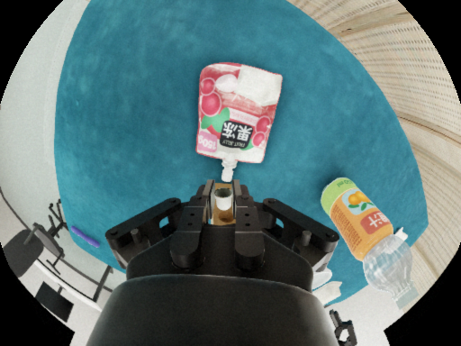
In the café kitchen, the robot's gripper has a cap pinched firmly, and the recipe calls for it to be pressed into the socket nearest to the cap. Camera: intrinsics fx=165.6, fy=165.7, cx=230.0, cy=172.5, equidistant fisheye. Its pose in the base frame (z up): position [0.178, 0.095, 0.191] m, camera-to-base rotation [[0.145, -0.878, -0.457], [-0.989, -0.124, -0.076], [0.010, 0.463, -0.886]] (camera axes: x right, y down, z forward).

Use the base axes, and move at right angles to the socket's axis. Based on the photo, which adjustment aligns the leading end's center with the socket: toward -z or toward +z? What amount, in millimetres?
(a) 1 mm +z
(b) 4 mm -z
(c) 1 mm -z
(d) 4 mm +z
d

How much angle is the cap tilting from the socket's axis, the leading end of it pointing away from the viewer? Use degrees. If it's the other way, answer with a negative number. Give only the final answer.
+3

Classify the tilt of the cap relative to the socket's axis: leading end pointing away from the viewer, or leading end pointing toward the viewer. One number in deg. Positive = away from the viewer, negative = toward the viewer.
+3

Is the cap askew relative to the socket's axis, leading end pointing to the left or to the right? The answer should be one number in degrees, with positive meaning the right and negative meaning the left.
+9

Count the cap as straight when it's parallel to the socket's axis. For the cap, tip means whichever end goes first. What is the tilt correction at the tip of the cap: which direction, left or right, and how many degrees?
Left, 9°

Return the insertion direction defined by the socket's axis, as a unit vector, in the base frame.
[-1.00, 0.00, 0.00]

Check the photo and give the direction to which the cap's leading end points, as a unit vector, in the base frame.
[-0.99, -0.16, -0.03]

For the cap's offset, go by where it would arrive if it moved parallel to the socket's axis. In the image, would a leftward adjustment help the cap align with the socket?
No

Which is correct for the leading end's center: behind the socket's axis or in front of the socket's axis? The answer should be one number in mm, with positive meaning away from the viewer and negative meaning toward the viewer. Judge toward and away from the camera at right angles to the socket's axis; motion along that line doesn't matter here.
+3
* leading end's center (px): (224, 206)
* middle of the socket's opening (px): (226, 216)
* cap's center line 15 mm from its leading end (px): (223, 194)
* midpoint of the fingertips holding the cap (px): (223, 191)
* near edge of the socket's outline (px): (225, 222)
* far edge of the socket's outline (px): (227, 211)
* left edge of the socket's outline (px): (218, 215)
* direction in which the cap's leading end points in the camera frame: [0.02, 0.87, 0.49]
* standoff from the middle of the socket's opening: 10 mm
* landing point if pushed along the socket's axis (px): (222, 213)
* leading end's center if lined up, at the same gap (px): (227, 209)
